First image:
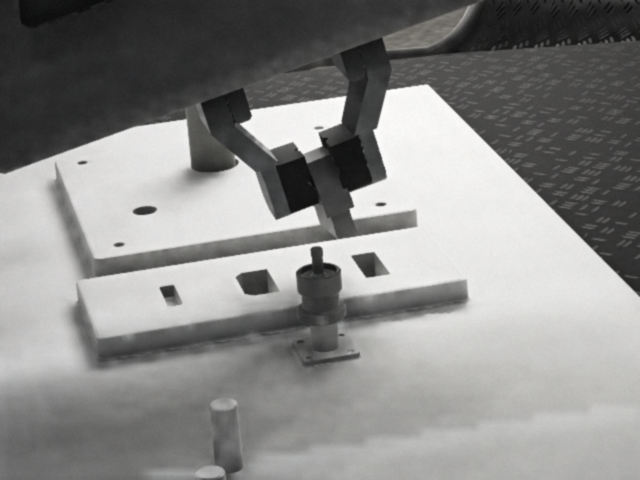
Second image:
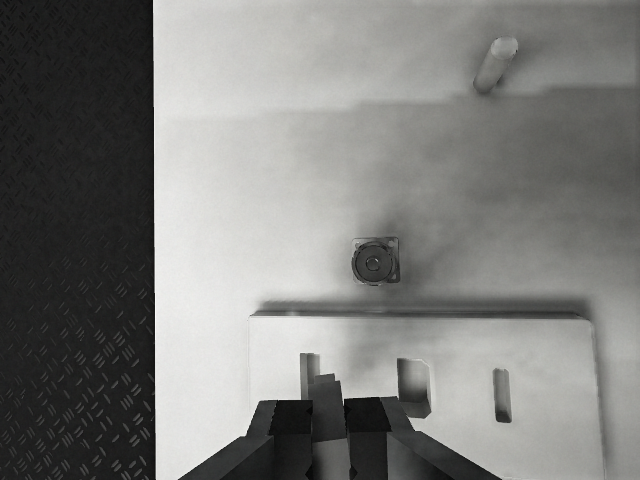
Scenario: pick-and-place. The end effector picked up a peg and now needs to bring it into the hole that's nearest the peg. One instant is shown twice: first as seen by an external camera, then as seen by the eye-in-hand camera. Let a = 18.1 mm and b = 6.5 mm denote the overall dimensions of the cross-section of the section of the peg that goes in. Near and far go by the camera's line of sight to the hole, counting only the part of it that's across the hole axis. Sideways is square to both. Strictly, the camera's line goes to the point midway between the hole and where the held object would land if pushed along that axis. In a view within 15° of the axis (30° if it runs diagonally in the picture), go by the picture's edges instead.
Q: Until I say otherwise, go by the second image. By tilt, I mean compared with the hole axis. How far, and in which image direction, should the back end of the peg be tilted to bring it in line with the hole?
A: 11.5° to the left
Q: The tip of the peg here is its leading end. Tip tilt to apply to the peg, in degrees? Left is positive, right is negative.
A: -11.5°
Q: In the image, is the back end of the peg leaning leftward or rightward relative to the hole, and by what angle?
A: Rightward, 11.5°
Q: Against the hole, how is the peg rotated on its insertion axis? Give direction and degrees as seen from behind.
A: Anticlockwise 5.7°
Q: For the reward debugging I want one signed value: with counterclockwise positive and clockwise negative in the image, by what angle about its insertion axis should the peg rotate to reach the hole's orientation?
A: -5.7°
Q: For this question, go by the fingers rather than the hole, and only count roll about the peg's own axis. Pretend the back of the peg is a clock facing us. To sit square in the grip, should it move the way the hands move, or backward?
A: It should move the way the hands move, 6.0°.
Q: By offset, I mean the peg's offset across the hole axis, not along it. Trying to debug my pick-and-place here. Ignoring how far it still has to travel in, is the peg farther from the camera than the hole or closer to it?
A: Closer
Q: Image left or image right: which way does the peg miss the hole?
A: Image right
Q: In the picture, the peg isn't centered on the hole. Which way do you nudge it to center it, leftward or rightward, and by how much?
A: Leftward, 8.5 mm
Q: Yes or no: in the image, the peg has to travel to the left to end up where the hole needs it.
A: Yes
